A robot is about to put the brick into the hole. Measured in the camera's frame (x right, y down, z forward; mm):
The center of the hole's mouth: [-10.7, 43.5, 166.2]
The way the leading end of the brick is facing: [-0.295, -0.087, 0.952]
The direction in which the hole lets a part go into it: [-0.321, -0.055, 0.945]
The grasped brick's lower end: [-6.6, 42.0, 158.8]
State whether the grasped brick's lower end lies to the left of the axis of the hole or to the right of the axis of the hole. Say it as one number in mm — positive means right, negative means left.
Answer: +1.5
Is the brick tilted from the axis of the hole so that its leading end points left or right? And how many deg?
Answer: right, 2°
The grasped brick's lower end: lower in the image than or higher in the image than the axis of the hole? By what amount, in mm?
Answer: higher, 1.9 mm
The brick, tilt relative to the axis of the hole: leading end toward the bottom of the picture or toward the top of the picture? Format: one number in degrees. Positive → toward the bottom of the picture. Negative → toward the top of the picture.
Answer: -2
